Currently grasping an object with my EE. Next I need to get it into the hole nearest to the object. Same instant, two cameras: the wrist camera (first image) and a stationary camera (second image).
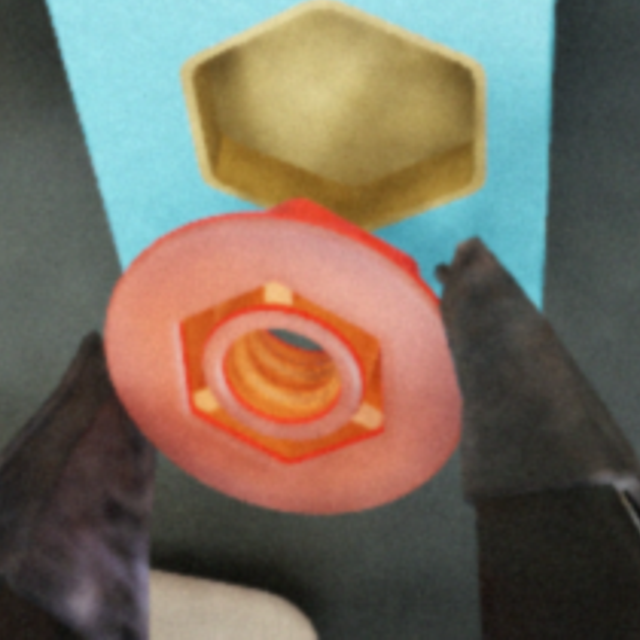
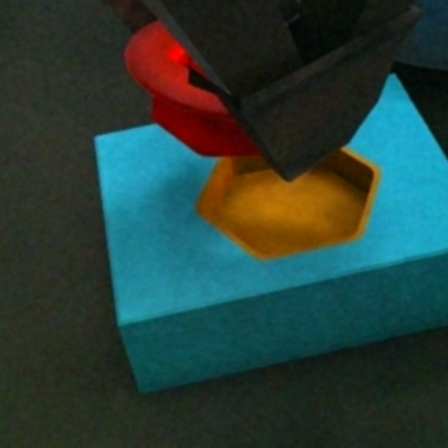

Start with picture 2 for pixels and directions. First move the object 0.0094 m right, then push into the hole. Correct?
Not yet. Tilt the object's rear end 13° left and 7° to the near side, pivoting on its leading end. Then make that move, and guide it straight in.
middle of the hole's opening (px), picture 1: [335, 127]
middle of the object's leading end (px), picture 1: [307, 304]
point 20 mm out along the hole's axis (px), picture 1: [316, 265]
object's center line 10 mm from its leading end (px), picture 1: [286, 364]
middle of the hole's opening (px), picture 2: [288, 189]
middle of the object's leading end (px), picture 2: [228, 120]
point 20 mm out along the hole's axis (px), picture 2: [281, 104]
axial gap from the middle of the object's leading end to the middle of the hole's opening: 0.0175 m
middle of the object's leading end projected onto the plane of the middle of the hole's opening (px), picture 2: [238, 193]
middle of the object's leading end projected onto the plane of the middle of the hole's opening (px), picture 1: [324, 186]
